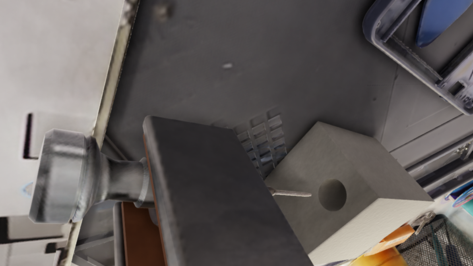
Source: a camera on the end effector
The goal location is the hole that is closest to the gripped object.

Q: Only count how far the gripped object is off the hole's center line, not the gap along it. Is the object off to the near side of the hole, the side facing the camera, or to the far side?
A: near
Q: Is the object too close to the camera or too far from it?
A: Too close
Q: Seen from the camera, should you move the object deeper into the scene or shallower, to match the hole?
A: Deeper
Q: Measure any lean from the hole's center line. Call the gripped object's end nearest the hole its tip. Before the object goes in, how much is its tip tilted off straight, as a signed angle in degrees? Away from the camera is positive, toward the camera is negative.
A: -7°
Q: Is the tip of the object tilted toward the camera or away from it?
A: toward
